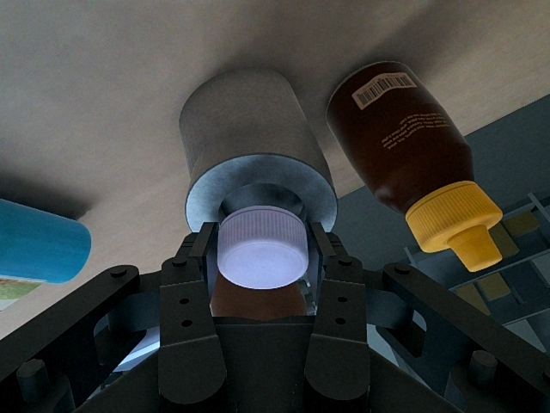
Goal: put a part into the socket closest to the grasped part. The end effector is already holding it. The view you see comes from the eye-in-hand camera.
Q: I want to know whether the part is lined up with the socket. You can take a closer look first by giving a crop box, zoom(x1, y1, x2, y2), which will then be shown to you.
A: zoom(150, 120, 320, 290)
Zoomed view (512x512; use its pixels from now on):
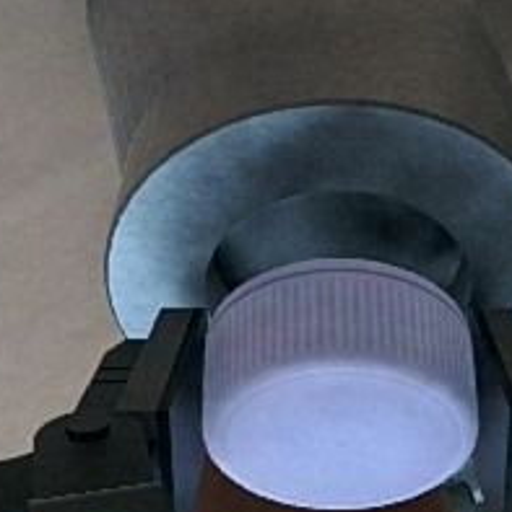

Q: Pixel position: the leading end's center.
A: [338, 343]

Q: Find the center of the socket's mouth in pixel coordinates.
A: [338, 294]

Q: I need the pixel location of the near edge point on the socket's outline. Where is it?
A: [336, 190]

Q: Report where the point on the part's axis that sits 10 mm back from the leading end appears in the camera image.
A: [338, 394]

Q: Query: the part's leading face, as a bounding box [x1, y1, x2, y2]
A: [206, 253, 468, 417]

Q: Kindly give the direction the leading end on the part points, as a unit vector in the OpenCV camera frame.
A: [-0.03, -0.73, 0.69]

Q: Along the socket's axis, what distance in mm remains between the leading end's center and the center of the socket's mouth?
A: 6.3 mm

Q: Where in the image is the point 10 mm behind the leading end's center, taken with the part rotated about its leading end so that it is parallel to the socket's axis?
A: [339, 391]

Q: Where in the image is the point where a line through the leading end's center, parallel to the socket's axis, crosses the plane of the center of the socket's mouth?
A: [338, 314]

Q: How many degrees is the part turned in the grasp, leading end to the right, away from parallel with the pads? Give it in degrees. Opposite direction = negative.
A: 0.1

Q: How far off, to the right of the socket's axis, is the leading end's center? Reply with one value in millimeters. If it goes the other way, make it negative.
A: -0.1

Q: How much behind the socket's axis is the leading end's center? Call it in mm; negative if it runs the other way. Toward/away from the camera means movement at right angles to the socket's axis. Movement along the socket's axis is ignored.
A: 4.6

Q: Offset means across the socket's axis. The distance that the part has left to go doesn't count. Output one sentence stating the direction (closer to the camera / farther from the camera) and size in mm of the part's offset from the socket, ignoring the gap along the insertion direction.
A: The part is 4.6 mm farther from the camera.

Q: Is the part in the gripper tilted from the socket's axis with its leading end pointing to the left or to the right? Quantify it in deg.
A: 0.7° right

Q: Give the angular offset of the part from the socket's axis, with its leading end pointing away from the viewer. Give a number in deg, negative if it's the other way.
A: -4.2

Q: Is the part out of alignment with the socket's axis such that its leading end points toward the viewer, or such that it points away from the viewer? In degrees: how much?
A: 4.2° toward

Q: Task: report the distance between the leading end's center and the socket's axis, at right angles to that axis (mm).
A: 4.6
